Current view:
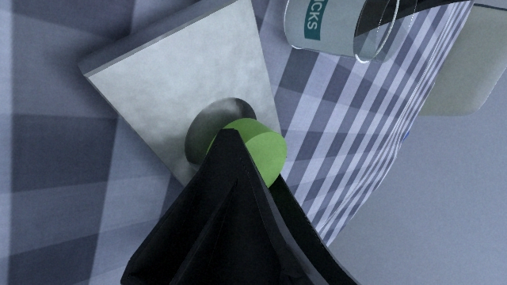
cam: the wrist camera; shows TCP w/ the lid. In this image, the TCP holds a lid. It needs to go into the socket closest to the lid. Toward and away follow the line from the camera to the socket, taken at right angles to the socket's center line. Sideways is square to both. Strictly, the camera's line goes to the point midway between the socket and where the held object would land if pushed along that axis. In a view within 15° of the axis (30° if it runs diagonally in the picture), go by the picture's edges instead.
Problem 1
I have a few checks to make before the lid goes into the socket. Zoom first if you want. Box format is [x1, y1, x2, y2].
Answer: [160, 50, 350, 240]
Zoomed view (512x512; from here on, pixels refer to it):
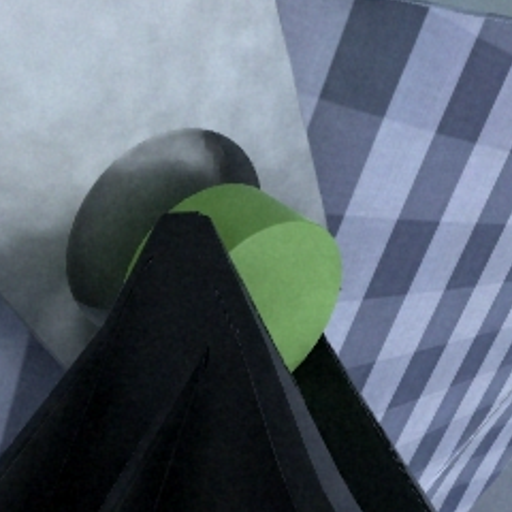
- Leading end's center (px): (210, 275)
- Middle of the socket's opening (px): (174, 239)
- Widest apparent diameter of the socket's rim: 229 px
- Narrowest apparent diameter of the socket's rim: 169 px
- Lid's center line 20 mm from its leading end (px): (260, 317)
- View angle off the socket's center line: 43°
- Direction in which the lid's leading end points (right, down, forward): [-0.62, -0.44, 0.65]
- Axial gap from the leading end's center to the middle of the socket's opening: 3.7 mm
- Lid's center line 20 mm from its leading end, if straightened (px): (261, 316)
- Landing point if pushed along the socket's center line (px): (202, 269)
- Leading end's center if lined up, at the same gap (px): (183, 245)
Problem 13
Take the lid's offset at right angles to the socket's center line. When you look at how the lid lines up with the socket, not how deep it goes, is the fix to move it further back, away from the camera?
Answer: No
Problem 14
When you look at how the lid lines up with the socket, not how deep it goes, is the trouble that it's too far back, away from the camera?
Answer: Yes
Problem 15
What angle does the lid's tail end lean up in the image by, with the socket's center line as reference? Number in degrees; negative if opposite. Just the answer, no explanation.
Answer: -1
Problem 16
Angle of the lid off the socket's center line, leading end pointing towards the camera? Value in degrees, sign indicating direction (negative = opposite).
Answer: 0
